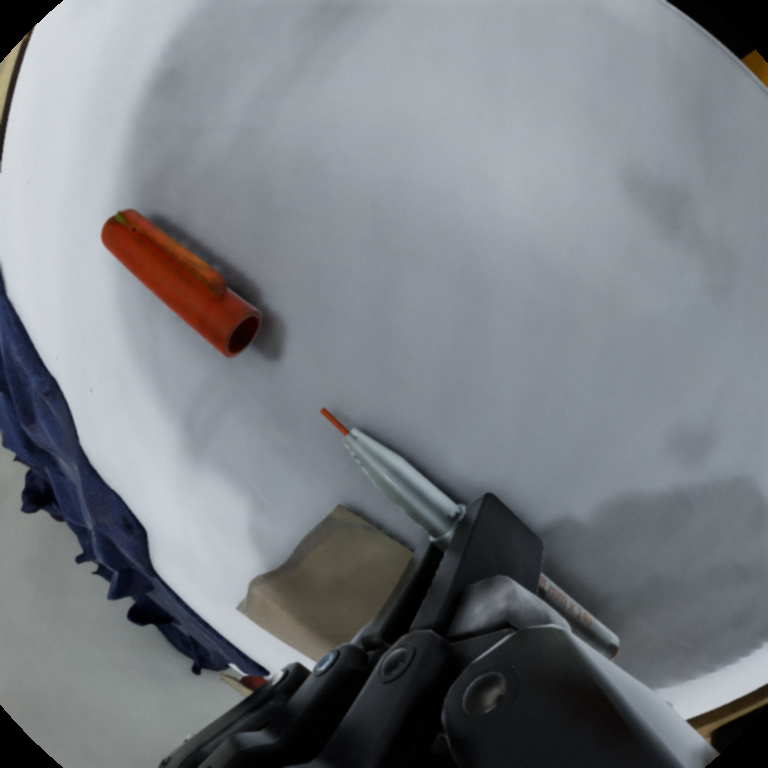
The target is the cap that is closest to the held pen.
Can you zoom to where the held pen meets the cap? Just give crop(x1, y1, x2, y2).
crop(170, 230, 440, 500)
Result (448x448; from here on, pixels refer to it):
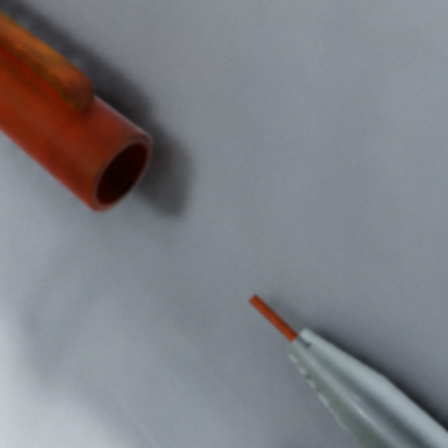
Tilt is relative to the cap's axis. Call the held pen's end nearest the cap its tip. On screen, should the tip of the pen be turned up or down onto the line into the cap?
down
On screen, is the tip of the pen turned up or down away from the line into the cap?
up
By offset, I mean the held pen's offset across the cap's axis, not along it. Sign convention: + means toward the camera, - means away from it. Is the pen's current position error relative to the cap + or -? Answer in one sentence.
The error is -.
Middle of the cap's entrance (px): (122, 174)
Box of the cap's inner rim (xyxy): [96, 143, 147, 204]
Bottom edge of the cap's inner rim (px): (100, 203)
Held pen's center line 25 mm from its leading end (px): (389, 424)
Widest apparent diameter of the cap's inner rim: 73 px
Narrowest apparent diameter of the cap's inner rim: 32 px
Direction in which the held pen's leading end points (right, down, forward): [-0.73, -0.67, 0.07]
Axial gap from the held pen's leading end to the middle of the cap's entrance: 22.7 mm
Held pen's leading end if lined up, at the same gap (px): (256, 276)
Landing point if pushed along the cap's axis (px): (128, 202)
